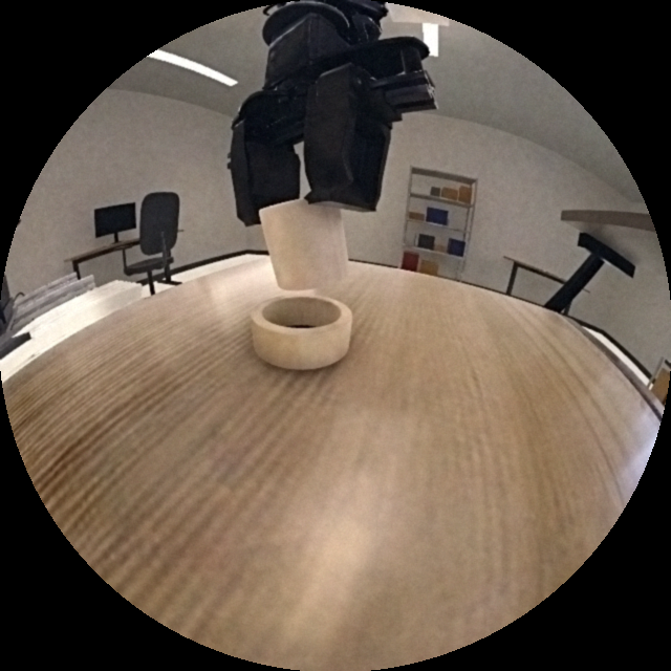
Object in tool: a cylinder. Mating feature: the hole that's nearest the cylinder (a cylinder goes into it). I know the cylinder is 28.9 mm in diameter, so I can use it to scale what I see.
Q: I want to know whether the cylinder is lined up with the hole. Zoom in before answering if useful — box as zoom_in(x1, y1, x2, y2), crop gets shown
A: zoom_in(210, 150, 420, 360)
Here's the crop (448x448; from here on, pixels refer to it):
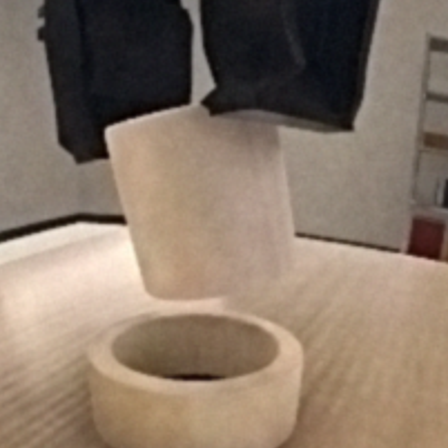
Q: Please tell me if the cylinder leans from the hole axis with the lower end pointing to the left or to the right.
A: right
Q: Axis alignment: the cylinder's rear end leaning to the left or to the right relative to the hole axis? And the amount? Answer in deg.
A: 14° left
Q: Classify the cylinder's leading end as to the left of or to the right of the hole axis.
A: right
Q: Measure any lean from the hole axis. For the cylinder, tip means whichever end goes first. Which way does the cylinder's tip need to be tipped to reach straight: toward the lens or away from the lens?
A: Toward the lens, by 4°.
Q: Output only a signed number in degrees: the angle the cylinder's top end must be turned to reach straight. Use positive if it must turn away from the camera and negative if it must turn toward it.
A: 4
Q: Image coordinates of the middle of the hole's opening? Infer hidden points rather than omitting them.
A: (195, 341)
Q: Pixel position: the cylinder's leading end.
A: (220, 269)
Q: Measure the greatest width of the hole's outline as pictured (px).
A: 168
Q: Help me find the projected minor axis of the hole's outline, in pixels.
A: 65
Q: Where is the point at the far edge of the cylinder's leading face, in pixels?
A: (218, 248)
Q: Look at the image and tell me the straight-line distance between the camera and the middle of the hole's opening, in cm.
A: 9.4 cm
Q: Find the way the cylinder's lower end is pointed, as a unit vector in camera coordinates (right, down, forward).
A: [0.16, 0.82, 0.55]
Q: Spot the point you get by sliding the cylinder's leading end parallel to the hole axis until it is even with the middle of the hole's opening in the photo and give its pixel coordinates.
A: (217, 336)
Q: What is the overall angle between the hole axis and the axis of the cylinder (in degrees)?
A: 15
